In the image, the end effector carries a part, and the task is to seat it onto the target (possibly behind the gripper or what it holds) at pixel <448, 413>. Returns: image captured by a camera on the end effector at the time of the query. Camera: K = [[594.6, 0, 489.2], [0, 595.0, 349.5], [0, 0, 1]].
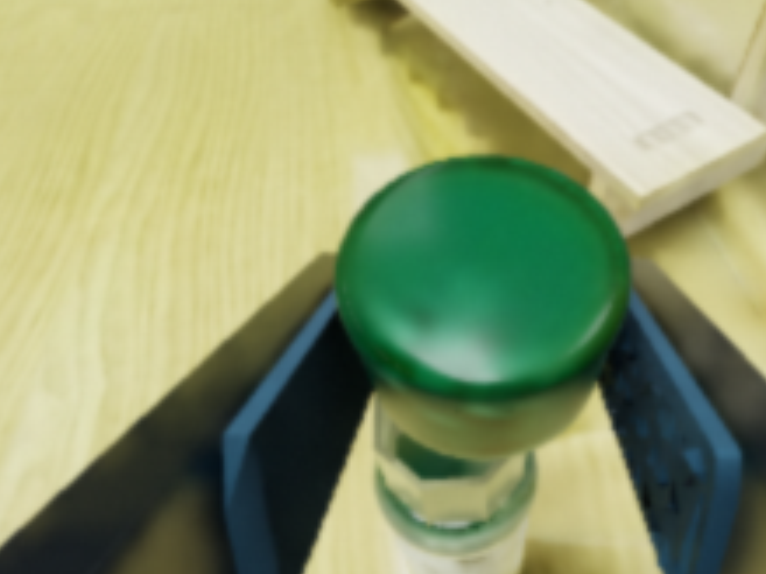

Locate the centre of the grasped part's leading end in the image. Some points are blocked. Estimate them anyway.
(484, 350)

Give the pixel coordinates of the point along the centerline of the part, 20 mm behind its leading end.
(483, 272)

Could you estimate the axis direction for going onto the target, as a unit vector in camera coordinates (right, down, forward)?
[-0.01, 0.54, 0.84]

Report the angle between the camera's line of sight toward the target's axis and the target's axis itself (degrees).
27°

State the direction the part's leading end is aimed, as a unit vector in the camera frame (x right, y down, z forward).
[0.00, 0.47, 0.88]

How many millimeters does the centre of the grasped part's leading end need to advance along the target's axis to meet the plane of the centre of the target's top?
19.9 mm

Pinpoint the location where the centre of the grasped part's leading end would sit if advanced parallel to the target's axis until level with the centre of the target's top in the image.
(484, 411)

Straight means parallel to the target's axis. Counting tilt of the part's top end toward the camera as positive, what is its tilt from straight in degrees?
5°

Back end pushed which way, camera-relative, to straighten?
Away from the camera.
